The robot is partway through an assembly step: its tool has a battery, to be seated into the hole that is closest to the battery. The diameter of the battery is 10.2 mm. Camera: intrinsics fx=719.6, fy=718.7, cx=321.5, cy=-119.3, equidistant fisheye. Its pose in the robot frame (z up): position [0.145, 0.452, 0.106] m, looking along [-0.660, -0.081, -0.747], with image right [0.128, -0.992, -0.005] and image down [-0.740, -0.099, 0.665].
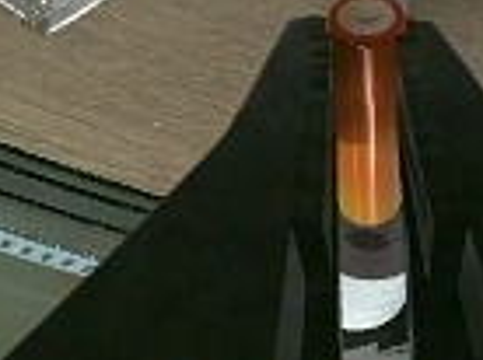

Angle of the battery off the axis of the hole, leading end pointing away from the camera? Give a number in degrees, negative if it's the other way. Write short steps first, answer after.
If it were straight, the battery would be seen about 23° from end-on
It's seen about 33° from end-on
Its tail end leans 33 - 23 = 10° away from the camera, so its leading end points toward the camera
So: -10
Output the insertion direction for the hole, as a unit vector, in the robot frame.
[-0.99, -0.11, 0.00]
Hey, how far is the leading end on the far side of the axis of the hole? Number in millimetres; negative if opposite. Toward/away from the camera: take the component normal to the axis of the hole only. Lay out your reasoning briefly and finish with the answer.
Leading end at [369, 202], hole at [370, 220]
Gap along the axis ≈ 3.5 mm
Pushed straight in, it lands at [367, 210]
Its miss has a component of 9.1 px away from the camera
Scale that way ≈ 5.2 px/mm
Offset = 9.1 / 5.2 = 1.7 mm
So: 1.7
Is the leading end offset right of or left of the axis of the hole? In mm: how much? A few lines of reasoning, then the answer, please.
Leading end at [369, 202], hole at [370, 220]
Gap along the axis ≈ 3.5 mm
Pushed straight in, it lands at [367, 210]
Its miss has a component of 4.8 px left
Scale that way ≈ 5.78 px/mm
Offset = 4.8 / 5.78 = 0.8 mm
So: Left, 0.8 mm
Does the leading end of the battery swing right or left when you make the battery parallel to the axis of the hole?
Left
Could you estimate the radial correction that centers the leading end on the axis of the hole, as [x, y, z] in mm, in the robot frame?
[0.0, -0.4, 1.9]
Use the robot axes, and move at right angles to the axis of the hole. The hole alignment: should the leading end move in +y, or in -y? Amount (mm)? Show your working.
Move right ≈ 0.8 mm, along [0.10, -0.97, 0.21]
Move away from the camera ≈ -1.8 mm, along [0.02, -0.21, -0.98]
y: 0.8 × -0.97 + -1.8 × -0.21 = -0.4 mm
So: -y, 0.4 mm
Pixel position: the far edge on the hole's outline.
[376, 192]
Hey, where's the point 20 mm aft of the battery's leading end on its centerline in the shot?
[368, 130]
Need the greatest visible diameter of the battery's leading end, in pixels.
61 px
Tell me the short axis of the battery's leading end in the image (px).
49 px
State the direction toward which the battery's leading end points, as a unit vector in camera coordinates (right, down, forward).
[0.05, 0.86, 0.51]
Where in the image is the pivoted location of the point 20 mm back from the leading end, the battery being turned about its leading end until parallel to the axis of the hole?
[379, 151]
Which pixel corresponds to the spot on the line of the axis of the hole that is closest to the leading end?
[372, 212]
